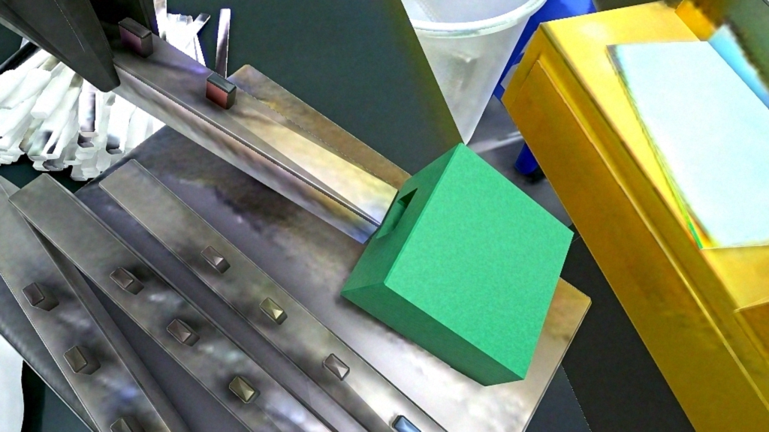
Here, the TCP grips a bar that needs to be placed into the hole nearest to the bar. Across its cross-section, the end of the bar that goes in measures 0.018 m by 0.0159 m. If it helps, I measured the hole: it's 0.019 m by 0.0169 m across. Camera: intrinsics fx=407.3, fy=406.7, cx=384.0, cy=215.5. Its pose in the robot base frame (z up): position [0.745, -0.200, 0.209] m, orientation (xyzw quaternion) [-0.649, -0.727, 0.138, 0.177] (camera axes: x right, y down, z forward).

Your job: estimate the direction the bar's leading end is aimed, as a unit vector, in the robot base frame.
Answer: [0.34, 0.90, -0.27]
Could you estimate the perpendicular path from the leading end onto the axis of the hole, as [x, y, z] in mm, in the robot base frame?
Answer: [-4.7, 1.4, -1.1]
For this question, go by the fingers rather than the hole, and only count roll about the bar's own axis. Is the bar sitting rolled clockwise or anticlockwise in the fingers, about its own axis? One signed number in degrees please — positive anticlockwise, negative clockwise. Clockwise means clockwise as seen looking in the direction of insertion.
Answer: 1
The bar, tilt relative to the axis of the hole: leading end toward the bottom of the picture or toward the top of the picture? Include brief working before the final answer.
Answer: Leading end at (382, 218)
50 mm back along its center line: (255, 138)
If it were straight, that would be at (259, 129)
The difference has a component of 10.3 px toward the bottom of the picture
At about 3.06 px/mm, that's 10.3 / 3.06 = 3.4 mm
Its rear end leans asin(3.4 / 50) = 4° that way, so its leading end points toward the top of the picture
=> up
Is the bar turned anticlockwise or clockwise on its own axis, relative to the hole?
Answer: anticlockwise
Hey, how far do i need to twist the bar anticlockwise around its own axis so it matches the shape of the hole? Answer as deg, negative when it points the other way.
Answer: -11
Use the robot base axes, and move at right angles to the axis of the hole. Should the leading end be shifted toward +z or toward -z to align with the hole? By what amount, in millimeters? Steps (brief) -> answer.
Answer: Move toward the bottom of the picture ≈ -3.9 mm, along [0.78, -0.48, -0.40]
Move further from the camera ≈ 3.2 mm, along [-0.52, -0.14, -0.84]
z: -3.9 × -0.4 + 3.2 × -0.84 = -1.1 mm
=> -z, 1.1 mm
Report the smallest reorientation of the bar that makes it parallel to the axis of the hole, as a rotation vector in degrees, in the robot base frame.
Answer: [-6, 2, -1]
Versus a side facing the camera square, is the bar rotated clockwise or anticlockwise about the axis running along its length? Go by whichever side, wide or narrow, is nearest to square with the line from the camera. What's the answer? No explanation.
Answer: anticlockwise
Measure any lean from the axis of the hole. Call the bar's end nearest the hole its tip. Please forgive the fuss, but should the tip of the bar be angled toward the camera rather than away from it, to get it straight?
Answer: No
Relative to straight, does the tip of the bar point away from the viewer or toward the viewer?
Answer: toward
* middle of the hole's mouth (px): (396, 214)
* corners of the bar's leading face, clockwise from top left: (401, 188), (381, 227), (364, 246), (383, 209)
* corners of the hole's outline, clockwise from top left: (398, 199), (418, 186), (393, 230), (374, 239)
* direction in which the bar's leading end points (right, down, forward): [0.84, 0.53, 0.12]
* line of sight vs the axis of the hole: 77°
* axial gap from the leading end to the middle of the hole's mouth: 3.7 mm
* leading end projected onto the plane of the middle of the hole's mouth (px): (391, 224)
